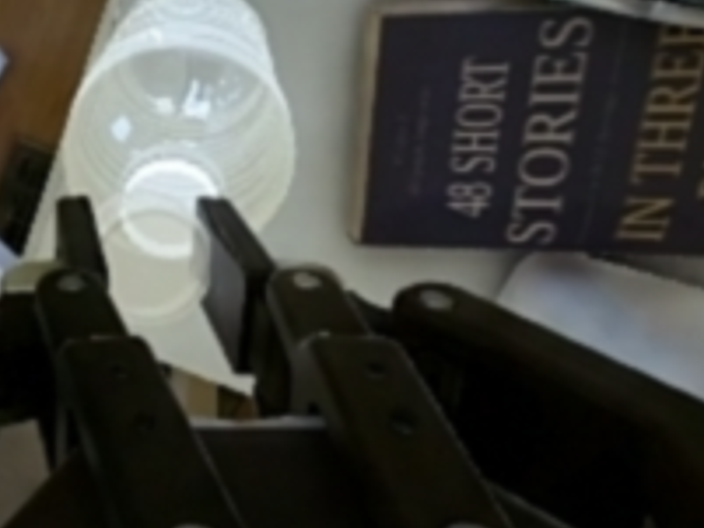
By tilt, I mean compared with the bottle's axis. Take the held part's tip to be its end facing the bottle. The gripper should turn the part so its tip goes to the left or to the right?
So the tip goes to the right.
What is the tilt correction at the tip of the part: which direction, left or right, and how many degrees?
Right, 14°
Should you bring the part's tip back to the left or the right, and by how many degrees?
The right, 14°
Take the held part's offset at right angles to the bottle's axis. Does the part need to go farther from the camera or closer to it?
Closer to the camera, by 6.0 mm.
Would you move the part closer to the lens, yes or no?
Yes
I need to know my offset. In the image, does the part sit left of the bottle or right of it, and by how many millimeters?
Left of it, 4.8 mm
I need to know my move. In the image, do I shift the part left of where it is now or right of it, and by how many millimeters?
Right of it, 4.8 mm
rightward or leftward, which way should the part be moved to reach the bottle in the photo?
rightward
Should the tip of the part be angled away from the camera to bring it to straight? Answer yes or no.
no
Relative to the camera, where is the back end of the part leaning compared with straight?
Toward the camera
